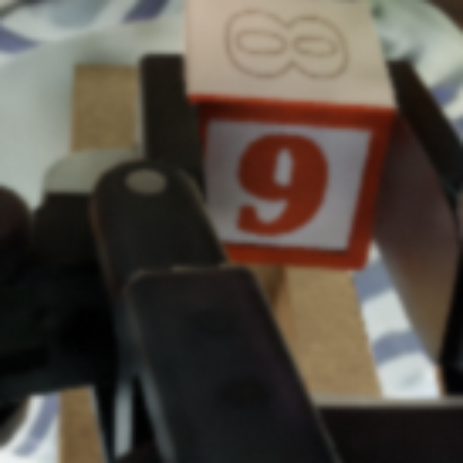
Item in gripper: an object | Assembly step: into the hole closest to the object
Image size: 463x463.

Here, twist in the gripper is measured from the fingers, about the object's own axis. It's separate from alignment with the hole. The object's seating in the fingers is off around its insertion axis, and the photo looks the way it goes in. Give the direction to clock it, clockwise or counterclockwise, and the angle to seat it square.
counterclockwise, 3°
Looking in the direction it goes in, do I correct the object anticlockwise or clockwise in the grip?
anticlockwise
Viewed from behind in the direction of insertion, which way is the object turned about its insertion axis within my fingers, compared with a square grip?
Clockwise
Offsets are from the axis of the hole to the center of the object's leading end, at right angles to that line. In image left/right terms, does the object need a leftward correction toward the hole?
Yes
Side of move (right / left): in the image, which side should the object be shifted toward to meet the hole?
Left
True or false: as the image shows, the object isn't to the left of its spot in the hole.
True
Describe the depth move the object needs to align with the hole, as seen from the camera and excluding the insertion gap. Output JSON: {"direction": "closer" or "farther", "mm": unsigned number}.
{"direction": "closer", "mm": 2.3}
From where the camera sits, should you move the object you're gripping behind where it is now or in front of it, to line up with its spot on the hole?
In front
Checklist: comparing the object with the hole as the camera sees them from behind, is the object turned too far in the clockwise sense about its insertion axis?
Yes
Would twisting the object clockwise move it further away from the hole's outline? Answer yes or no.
Yes
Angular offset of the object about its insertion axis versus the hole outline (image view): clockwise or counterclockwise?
clockwise
